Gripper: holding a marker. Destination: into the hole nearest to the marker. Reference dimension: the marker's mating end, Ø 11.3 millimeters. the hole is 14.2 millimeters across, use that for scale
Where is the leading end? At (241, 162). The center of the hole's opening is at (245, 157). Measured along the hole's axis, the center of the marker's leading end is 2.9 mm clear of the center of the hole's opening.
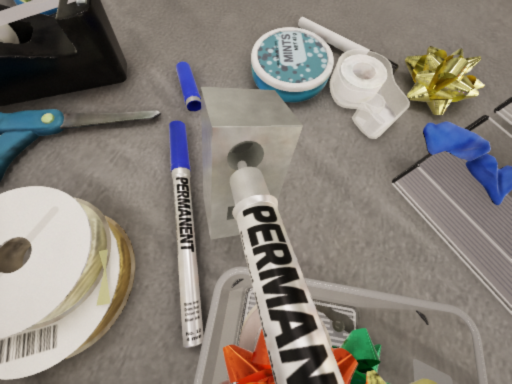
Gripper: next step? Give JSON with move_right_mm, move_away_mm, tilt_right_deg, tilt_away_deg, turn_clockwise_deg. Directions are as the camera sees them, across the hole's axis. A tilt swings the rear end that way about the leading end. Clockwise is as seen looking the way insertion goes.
{"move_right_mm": 2.3, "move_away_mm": 1.2, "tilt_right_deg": 2, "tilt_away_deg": -3, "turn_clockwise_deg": 0}
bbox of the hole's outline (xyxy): [227, 140, 264, 171]
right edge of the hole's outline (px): (263, 150)
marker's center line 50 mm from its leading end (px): (287, 313)
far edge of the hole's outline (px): (250, 170)
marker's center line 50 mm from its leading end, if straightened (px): (295, 308)
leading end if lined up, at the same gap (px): (247, 162)
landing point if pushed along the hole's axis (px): (239, 157)
